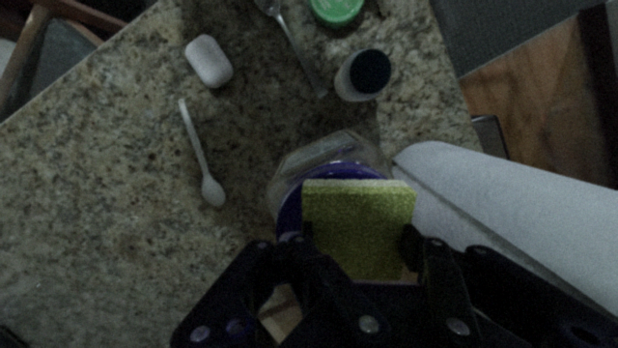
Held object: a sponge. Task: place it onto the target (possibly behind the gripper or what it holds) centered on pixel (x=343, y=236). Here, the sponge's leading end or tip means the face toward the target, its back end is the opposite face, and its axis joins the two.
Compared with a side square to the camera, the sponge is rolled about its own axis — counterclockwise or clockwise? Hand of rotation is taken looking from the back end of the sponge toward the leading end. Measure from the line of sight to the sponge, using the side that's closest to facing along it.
Clockwise
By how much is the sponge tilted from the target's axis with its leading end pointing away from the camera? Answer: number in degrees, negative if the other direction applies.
-6
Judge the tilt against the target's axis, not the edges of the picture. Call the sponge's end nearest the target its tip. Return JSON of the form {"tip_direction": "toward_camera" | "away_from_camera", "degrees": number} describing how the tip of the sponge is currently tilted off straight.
{"tip_direction": "toward_camera", "degrees": 6}
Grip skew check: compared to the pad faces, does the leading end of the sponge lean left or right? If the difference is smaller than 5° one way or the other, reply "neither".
neither
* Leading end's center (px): [347, 246]
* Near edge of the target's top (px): [328, 173]
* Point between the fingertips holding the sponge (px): [349, 221]
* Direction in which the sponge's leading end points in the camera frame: [0.02, -0.39, 0.92]
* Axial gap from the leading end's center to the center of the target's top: 12.8 mm
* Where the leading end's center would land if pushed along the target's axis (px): [345, 236]
